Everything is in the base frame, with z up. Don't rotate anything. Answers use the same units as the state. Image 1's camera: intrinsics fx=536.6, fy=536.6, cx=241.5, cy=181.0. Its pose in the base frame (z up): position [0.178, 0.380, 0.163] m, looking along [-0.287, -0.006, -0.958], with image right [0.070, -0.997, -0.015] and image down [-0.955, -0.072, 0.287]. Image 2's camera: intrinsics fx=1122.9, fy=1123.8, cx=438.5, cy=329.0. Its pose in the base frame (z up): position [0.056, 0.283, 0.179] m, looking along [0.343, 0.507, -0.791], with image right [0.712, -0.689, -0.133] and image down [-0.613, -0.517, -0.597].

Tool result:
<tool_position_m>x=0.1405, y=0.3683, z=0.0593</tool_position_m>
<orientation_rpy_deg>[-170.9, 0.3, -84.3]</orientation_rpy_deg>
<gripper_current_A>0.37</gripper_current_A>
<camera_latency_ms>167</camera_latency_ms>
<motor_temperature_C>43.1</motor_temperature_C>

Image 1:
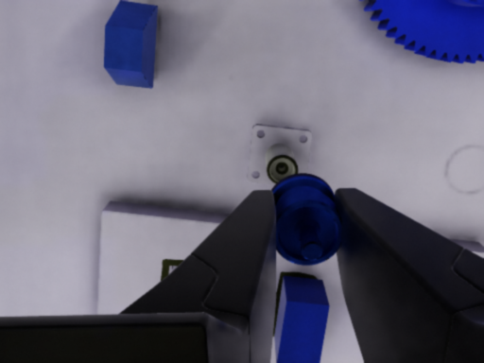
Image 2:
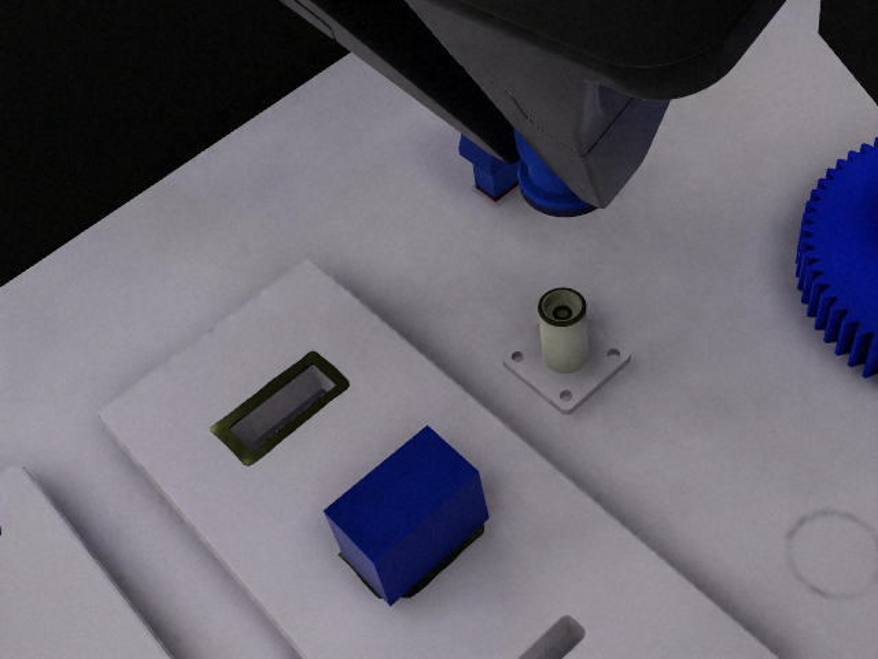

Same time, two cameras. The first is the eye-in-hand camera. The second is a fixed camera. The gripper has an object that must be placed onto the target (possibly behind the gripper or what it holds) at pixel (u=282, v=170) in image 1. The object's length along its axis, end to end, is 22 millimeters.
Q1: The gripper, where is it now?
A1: x=0.1405, y=0.3683, z=0.0593
